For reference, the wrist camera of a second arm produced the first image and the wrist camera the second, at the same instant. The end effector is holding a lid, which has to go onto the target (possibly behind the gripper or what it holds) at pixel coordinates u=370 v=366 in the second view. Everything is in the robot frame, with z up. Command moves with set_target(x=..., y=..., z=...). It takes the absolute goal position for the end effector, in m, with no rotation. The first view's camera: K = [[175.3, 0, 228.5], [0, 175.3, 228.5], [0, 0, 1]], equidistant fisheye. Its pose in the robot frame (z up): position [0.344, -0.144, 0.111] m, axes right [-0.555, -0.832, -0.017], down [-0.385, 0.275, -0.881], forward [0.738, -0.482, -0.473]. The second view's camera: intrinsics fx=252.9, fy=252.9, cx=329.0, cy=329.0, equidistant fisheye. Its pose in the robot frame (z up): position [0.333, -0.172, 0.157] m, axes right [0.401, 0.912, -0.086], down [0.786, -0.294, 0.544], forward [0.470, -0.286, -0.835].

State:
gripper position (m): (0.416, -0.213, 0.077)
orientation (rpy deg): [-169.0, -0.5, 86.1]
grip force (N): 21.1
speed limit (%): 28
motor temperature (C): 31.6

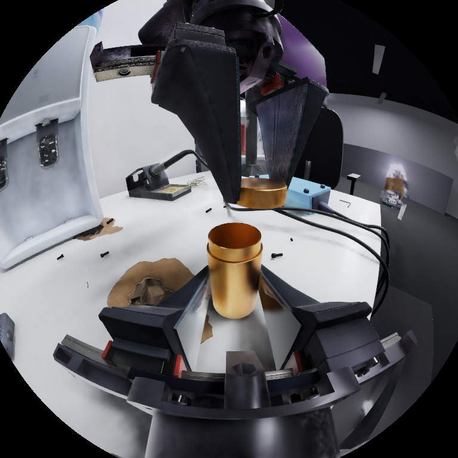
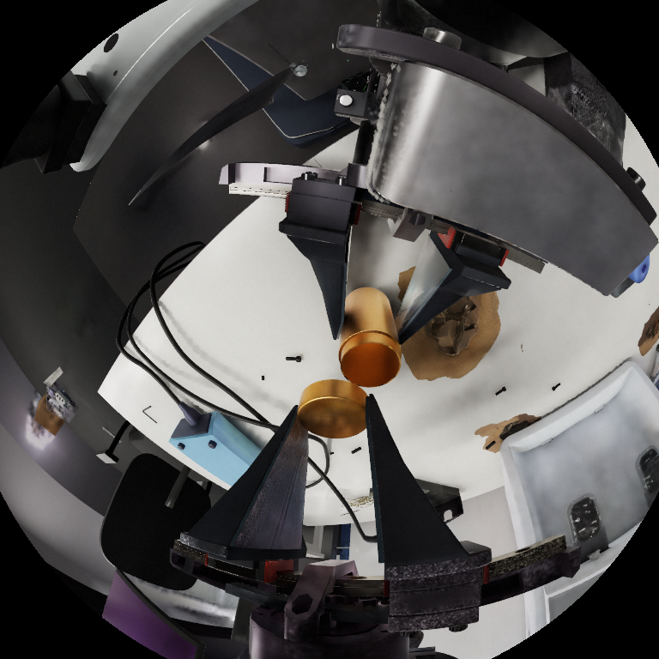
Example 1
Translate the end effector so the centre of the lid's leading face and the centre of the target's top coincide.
set_target(x=0.413, y=-0.194, z=0.061)
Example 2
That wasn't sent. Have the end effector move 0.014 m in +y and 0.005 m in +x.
set_target(x=0.421, y=-0.199, z=0.077)
